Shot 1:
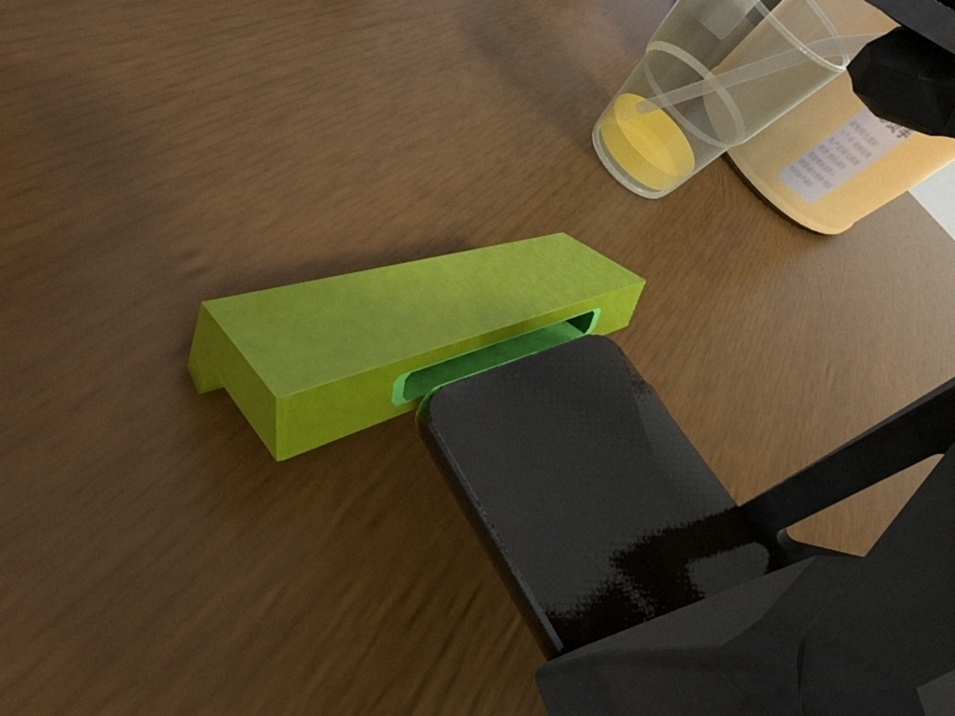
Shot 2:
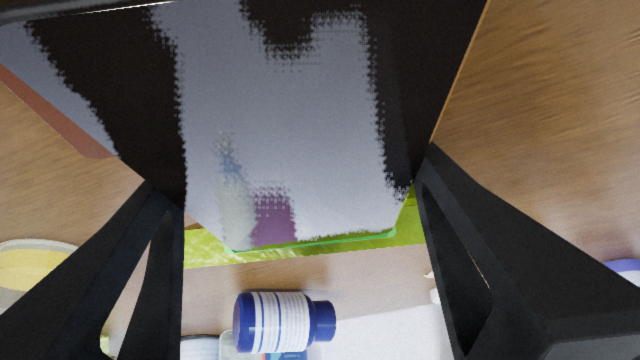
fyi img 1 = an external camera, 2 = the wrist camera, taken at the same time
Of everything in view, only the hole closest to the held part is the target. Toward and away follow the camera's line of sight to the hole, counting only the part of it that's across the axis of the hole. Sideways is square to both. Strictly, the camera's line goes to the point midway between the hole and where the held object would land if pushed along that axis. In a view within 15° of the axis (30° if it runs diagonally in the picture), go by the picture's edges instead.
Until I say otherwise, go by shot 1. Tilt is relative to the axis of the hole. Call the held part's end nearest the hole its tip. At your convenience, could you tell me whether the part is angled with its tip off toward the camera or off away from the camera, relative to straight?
Toward
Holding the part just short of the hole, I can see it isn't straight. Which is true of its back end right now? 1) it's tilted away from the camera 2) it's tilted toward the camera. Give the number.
1
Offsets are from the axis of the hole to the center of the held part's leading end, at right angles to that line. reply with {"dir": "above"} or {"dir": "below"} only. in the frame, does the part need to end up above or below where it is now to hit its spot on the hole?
{"dir": "above"}
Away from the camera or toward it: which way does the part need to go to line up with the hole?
away
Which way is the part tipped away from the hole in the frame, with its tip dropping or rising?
rising
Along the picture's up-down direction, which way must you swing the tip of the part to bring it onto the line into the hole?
Downward
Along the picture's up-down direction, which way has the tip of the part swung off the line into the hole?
Upward
